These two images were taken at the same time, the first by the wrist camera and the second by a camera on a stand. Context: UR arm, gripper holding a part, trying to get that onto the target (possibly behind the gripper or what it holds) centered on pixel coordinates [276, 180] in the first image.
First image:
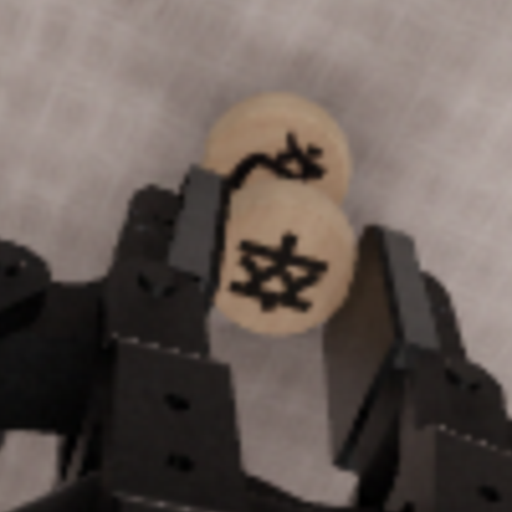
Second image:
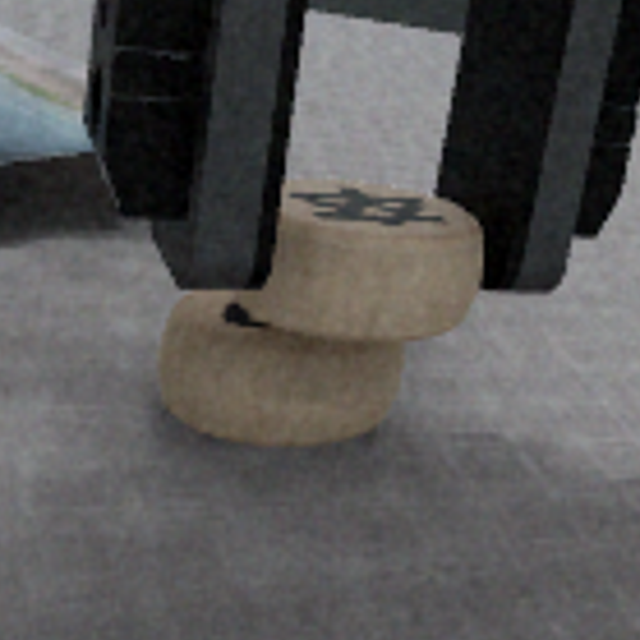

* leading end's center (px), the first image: (277, 242)
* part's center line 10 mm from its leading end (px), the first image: (278, 270)
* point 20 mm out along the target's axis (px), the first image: (277, 235)
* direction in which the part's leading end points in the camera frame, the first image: [0.05, -0.48, 0.88]
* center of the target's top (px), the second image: (292, 310)
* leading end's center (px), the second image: (351, 305)
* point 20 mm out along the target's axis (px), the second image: (321, 131)
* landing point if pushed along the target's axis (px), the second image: (346, 340)
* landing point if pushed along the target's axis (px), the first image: (277, 231)

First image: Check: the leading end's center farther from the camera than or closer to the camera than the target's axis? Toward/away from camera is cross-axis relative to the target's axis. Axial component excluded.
farther

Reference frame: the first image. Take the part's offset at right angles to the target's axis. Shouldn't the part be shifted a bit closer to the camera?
Yes

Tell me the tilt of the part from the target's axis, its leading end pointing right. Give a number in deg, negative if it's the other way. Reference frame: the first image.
0
